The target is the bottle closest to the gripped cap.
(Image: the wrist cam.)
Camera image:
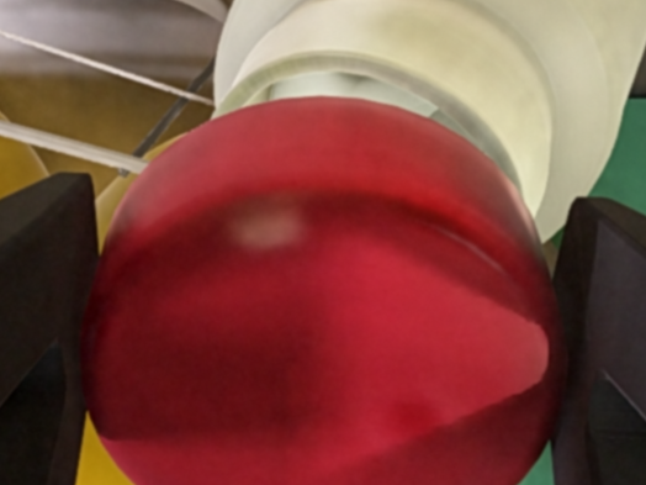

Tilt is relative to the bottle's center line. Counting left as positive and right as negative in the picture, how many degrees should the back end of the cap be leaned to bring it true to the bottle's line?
14.5°

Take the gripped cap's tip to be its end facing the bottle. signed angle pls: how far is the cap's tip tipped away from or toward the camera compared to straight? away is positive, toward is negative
+7.8°

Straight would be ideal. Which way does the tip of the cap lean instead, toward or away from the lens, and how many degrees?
Away from the lens, 7.8°

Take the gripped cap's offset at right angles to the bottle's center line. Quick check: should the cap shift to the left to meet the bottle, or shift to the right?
It should shift to the left.

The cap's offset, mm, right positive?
0.9 mm

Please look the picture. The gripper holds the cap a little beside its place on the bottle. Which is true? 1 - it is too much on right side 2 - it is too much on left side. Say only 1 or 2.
1
